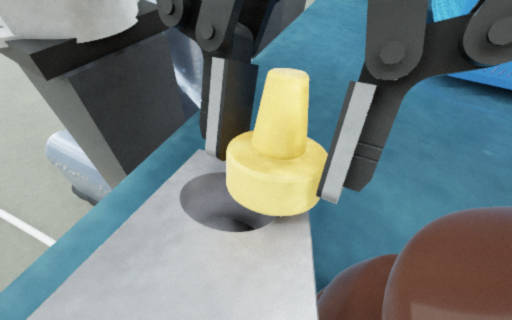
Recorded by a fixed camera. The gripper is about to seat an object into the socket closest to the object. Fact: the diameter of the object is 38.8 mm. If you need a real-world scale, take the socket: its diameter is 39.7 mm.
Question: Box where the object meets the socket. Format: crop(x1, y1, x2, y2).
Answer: crop(160, 30, 420, 290)
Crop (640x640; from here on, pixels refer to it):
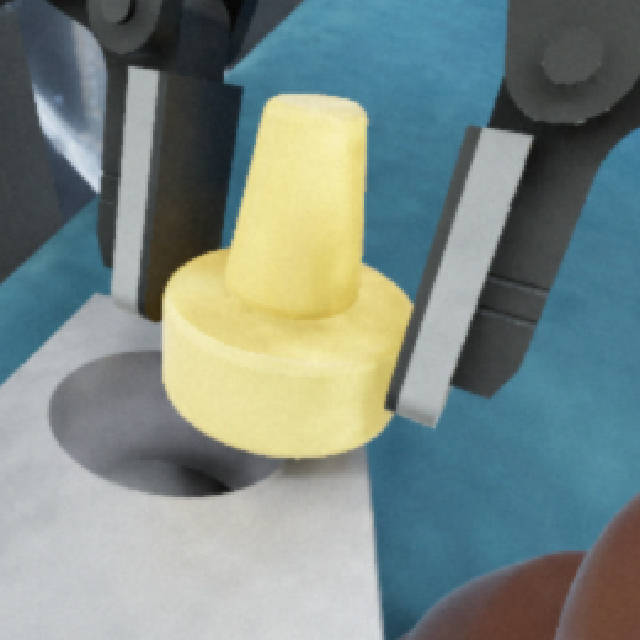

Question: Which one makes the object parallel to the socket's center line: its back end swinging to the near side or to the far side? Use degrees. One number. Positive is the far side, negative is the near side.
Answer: +5.7

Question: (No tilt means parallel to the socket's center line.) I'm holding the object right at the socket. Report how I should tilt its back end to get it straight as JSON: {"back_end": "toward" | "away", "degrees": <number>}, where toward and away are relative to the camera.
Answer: {"back_end": "away", "degrees": 5.7}

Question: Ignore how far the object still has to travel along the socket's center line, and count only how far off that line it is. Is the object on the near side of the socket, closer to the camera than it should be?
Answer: No

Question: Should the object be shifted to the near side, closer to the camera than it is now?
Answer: Yes

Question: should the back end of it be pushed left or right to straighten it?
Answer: right

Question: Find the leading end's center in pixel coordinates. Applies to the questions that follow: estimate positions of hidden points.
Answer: [278, 381]

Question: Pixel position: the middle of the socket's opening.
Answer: [174, 410]

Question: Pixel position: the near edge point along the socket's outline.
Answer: [146, 493]

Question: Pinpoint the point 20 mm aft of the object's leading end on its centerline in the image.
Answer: [293, 274]

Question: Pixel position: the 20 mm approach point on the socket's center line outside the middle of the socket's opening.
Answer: [192, 300]

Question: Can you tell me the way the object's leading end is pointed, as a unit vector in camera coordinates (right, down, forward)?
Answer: [-0.07, 0.86, 0.51]

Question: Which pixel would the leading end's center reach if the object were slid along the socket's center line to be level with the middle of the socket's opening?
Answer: [271, 410]

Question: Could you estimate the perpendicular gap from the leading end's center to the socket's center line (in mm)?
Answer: 17.0 mm
